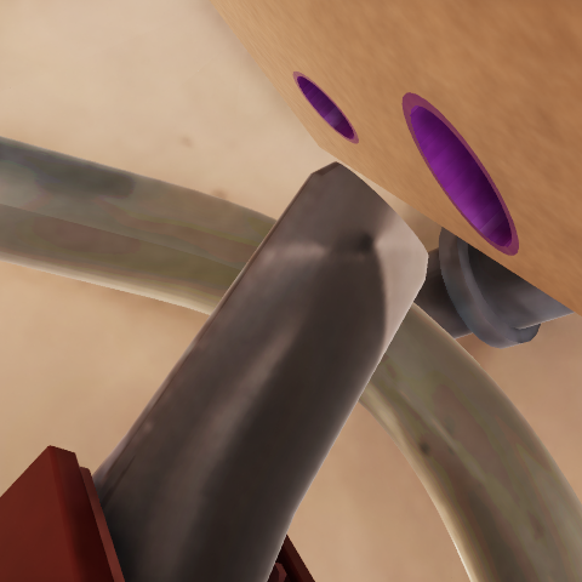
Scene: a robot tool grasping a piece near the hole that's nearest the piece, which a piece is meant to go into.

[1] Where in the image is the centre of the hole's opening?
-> (463, 183)
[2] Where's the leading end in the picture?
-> (384, 214)
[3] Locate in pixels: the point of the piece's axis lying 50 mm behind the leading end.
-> (200, 503)
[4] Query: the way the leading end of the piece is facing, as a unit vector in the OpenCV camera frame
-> [0.54, -0.84, 0.09]
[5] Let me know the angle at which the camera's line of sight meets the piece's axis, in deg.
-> 75°
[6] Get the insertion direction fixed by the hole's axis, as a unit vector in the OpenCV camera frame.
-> [0.71, -0.70, 0.01]
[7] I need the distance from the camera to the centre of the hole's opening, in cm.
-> 11.4 cm
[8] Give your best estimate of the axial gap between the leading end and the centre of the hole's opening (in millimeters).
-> 16 mm
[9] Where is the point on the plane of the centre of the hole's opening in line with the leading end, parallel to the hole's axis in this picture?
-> (461, 138)
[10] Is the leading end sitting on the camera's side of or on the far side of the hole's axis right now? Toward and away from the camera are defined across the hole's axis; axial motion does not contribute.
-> camera's side
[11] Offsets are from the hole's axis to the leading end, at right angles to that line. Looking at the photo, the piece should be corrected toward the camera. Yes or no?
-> No
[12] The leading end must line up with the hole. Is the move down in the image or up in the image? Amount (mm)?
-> down, 5 mm
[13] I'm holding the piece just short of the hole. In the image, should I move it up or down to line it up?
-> down
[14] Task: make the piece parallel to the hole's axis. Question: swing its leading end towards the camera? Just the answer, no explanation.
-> yes
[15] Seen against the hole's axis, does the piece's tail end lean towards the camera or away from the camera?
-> towards
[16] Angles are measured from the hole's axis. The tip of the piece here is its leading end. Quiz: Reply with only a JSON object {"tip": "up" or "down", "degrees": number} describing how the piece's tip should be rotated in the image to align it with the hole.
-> {"tip": "down", "degrees": 13}
